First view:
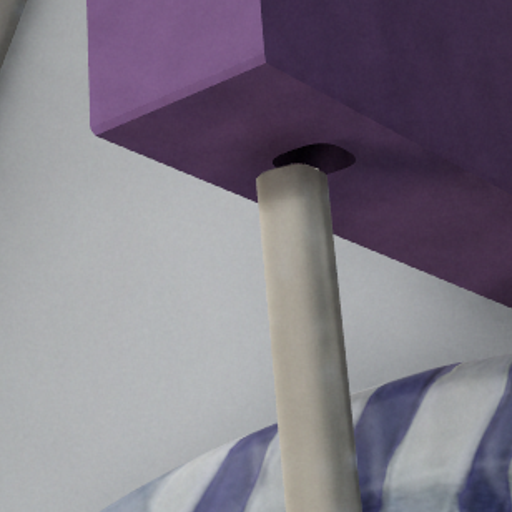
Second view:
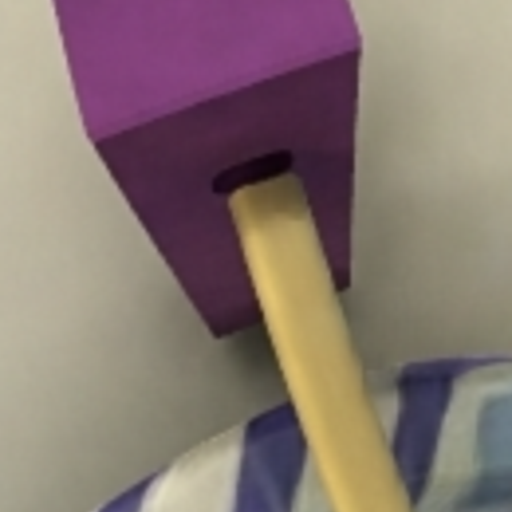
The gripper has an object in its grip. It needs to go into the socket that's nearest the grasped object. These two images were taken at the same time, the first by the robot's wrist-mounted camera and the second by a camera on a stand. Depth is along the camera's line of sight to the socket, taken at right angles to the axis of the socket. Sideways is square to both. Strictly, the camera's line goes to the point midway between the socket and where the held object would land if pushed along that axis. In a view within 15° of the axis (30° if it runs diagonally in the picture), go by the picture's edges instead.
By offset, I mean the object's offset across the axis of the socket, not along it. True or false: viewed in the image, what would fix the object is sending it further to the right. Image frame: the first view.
True

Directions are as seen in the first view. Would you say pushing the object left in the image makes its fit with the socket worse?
Yes

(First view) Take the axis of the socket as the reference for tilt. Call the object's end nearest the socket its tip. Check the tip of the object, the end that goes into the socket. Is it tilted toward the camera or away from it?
Toward the camera

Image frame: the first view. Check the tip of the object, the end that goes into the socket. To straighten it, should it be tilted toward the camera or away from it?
Away from it

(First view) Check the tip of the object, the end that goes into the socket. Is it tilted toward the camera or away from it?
Toward the camera

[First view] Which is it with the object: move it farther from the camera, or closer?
Move it farther from the camera, 3.3 mm.
